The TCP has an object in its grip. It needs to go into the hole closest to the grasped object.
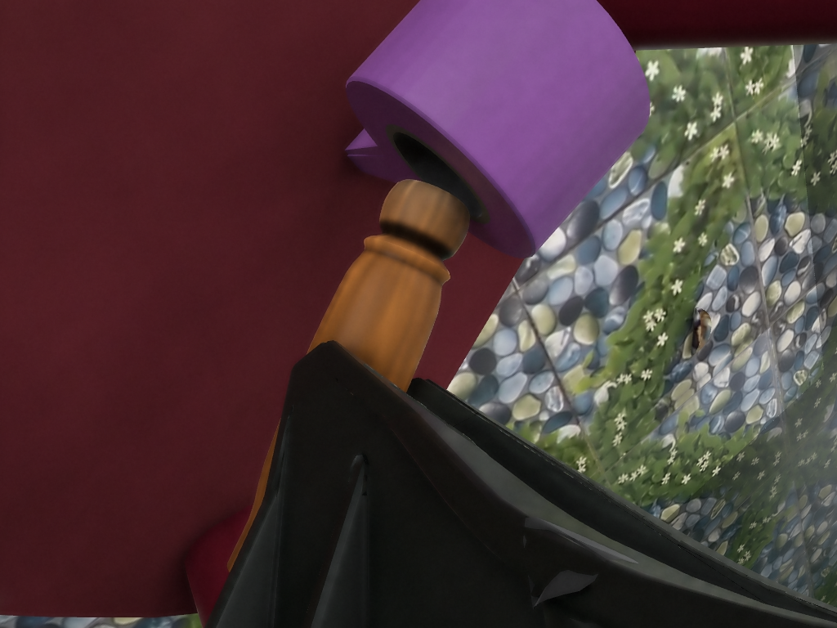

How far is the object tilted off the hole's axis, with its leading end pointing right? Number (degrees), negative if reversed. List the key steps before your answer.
Leading end at (435, 196)
30 mm back along its center line: (376, 327)
If it were straight, that would be at (338, 303)
The difference has a component of 43.4 px right
At about 4.89 px/mm, that's 43.4 / 4.89 = 8.9 mm
Its rear end leans asin(8.9 / 30) = 17° that way, so its leading end points left
So: -17
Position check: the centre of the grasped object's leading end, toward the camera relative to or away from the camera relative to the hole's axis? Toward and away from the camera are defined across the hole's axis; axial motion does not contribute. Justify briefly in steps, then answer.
Leading end at (435, 196), hole at (437, 176)
Gap along the axis ≈ 2.3 mm
Pushed straight in, it lands at (442, 188)
Its miss has a component of 5.1 px away from the camera
Scale that way ≈ 1.08 px/mm
Offset = 5.1 / 1.08 = 4.7 mm
So: Away
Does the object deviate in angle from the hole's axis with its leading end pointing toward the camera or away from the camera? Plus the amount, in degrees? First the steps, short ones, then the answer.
If it were straight, the object would be seen about 79° from end-on
It's seen about 73° from end-on
Its rear end leans 79 - 73 = 6° toward the camera, so its leading end points away from the camera
So: Away, 6°
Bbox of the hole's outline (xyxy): [392, 132, 482, 217]
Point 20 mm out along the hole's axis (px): (370, 250)
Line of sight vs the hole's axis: 77°
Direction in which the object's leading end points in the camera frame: [0.40, -0.91, 0.11]
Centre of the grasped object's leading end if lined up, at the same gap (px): (429, 184)
